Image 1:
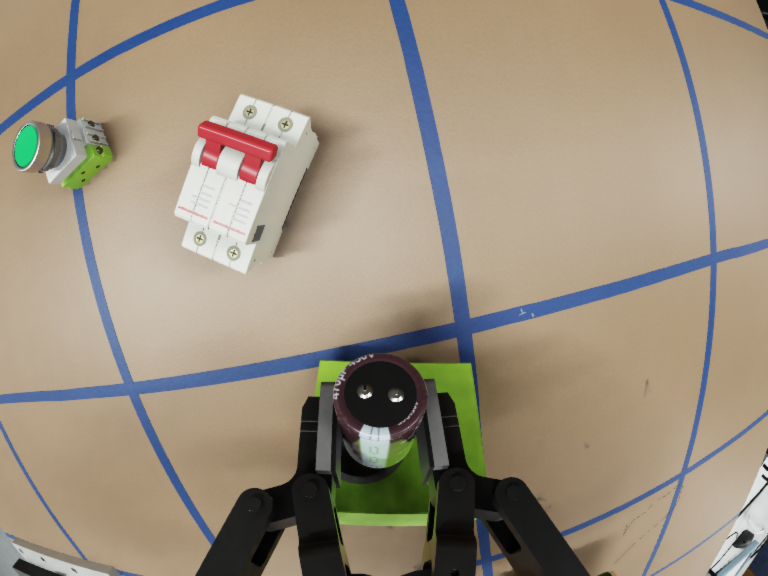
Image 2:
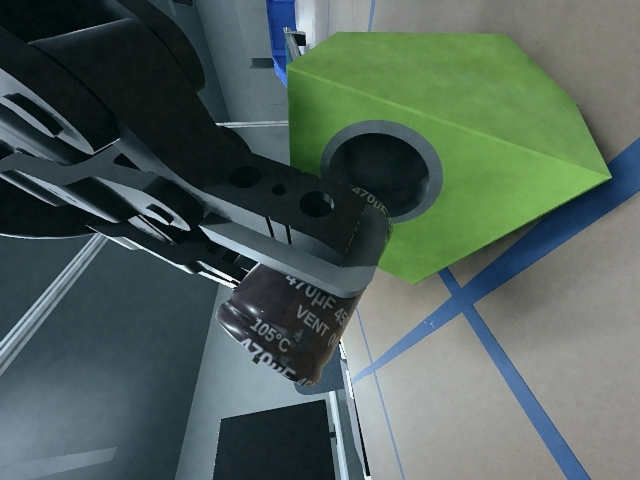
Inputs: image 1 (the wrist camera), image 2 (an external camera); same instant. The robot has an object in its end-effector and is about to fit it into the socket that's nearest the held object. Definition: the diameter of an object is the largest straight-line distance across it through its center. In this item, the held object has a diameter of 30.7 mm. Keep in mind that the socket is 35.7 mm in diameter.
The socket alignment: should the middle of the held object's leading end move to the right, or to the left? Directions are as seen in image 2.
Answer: Right
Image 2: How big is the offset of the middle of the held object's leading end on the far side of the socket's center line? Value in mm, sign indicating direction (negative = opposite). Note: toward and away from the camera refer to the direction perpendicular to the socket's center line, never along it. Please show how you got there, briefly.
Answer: Image 2: leading end at (352, 217), socket at (373, 183)
Image 1: leading end at (378, 435), socket at (361, 441)
Let g be the gap along the axis, d the offset away from image 2's camera, and s the offset to the right in image 2
s ≈ -1.6 mm
In image 2 it looks 13.6 mm out along the axis: 0.65 g + 0.76 d + 0.01 s = 13.6
In image 1 it looks 7.5 mm across the axis (right is positive): 0.99 d + 0.14 s = 7.5
Solving: g = 11.8 mm, d = 7.8 mm
So: 7.8
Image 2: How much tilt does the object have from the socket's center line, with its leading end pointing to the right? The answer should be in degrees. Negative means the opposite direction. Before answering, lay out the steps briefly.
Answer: Leading end at (352, 217)
50 mm back along its center line: (264, 348)
If it were straight, that would be at (283, 361)
The difference has a component of 23.3 px to the left
At about 4.0 px/mm, that's 23.3 / 4.0 = 5.8 mm
Its tail end leans asin(5.8 / 50) = 7° that way, so its leading end points to the right
So: 7
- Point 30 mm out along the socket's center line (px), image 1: (359, 414)
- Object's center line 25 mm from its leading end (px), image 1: (379, 418)
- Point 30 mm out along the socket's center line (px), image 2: (343, 248)
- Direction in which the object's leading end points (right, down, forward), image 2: [0.53, -0.72, 0.45]
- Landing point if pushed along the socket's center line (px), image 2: (362, 196)
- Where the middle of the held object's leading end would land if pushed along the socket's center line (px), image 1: (377, 445)
